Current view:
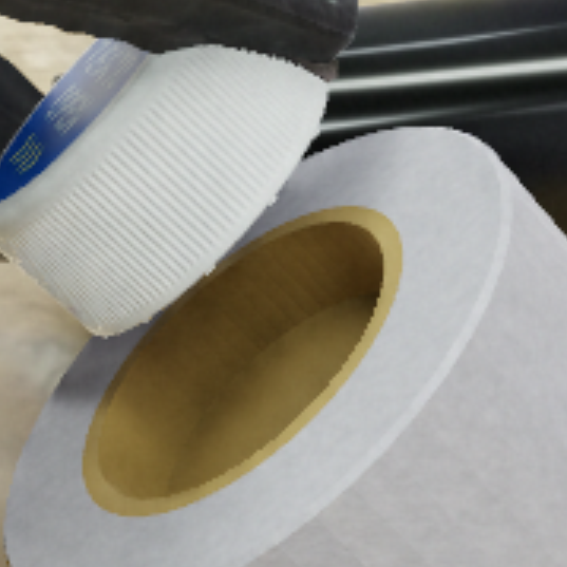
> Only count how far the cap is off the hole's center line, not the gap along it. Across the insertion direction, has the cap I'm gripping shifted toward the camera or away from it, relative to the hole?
It has shifted away from the camera.

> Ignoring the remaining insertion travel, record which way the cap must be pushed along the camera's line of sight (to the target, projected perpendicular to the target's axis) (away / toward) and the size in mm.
Toward, 9.2 mm

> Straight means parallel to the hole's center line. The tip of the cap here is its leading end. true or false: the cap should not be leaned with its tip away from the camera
false

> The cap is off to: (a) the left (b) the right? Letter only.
b

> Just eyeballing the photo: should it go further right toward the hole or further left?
It should go further left.

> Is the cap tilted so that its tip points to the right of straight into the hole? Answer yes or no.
yes
